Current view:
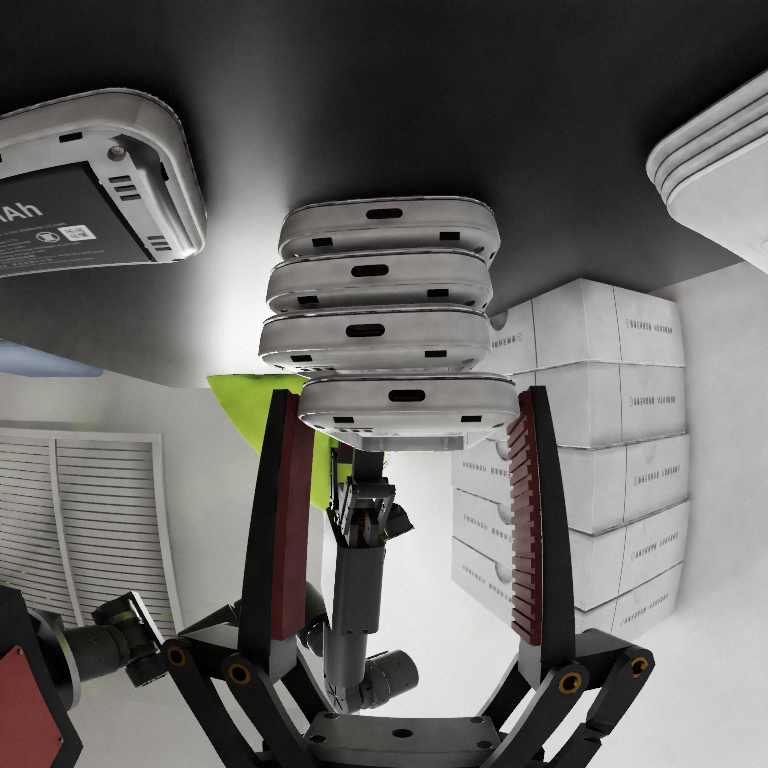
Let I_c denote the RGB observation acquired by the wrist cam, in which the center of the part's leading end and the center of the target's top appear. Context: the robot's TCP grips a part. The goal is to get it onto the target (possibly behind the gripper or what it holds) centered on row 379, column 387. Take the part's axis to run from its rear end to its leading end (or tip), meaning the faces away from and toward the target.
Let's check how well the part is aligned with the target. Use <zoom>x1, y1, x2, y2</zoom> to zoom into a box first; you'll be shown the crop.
<zoom>200, 190, 660, 650</zoom>
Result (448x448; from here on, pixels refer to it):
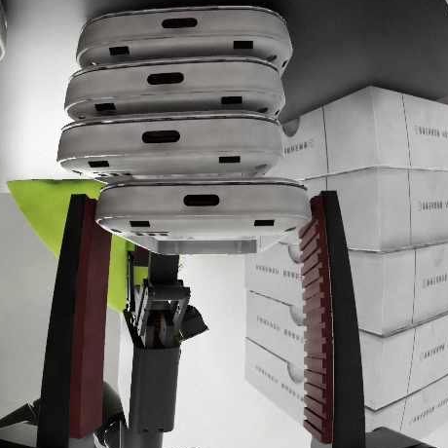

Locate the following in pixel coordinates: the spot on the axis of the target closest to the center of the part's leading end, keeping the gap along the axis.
[182, 210]

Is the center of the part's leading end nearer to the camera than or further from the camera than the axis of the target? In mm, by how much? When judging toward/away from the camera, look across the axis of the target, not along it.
Unclear from this view: probably between 5 mm further and 22 mm further. I'd look again from closer, or from another side.

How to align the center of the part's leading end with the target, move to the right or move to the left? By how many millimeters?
9 mm left

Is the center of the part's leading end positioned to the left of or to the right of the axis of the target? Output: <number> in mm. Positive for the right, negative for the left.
9

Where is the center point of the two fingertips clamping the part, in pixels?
[203, 197]

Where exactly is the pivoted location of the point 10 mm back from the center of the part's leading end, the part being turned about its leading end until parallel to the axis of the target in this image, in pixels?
[206, 235]

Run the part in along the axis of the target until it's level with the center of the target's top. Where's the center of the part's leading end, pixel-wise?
[205, 186]

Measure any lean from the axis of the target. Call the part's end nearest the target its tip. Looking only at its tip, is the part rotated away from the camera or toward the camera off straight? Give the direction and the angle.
Away from the camera, 10°

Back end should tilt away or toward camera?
away

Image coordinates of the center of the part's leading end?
[205, 210]

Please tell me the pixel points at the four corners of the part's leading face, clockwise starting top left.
[92, 175], [312, 172], [262, 227], [152, 228]

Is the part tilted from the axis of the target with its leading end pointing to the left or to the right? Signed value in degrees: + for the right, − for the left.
1

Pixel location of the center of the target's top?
[182, 184]

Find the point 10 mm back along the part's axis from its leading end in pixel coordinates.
[205, 235]
